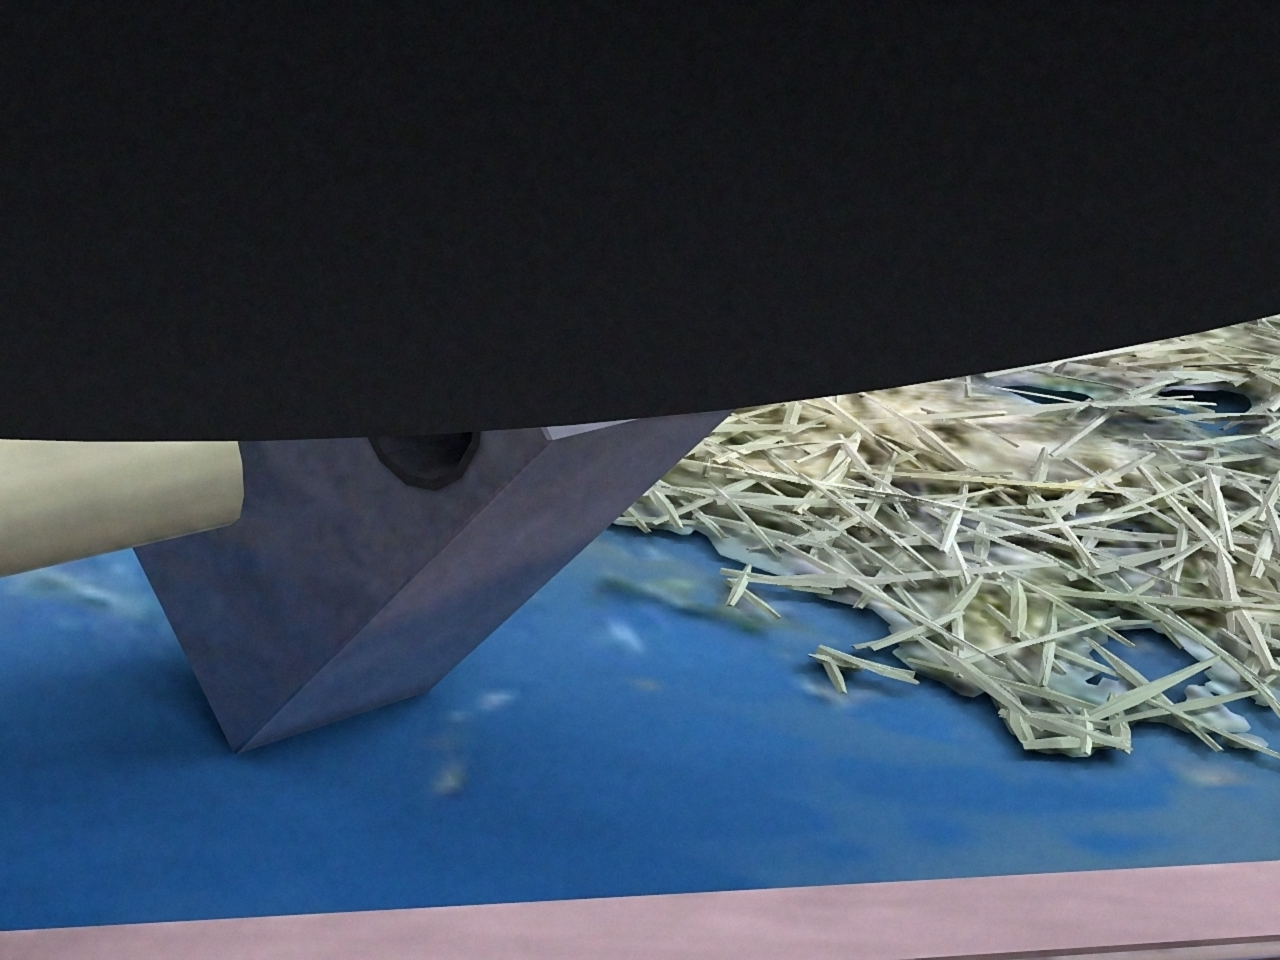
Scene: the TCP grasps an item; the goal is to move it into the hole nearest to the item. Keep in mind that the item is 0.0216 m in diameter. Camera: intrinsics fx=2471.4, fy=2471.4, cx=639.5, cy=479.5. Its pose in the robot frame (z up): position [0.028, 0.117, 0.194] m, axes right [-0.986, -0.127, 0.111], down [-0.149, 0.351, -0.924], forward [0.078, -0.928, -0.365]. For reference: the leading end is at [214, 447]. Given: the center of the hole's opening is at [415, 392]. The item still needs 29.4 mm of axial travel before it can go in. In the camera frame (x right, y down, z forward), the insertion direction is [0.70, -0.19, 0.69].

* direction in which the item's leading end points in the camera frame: [0.87, -0.21, 0.45]

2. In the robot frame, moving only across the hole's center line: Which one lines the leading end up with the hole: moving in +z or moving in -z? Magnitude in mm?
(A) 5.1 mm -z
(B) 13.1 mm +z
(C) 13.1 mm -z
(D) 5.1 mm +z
D
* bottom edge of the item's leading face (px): [231, 525]
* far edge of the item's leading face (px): [191, 452]

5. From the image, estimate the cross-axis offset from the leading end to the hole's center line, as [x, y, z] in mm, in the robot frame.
[-5.5, 4.2, 5.1]

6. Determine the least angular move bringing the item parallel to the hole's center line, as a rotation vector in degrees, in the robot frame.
[6, -4, 16]

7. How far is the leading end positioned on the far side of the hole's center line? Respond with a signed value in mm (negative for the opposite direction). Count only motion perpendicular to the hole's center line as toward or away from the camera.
8.5

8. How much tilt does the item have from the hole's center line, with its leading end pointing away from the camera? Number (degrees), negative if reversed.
-17

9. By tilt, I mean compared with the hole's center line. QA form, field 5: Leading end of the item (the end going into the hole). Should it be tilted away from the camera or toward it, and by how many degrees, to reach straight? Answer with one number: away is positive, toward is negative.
17°

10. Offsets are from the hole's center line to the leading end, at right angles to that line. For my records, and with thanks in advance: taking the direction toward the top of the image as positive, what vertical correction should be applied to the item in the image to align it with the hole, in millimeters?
+1.5 mm

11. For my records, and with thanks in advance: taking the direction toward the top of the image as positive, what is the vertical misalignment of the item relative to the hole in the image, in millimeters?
-1.5 mm
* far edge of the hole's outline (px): [362, 404]
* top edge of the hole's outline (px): [396, 305]
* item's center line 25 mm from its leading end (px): [33, 485]
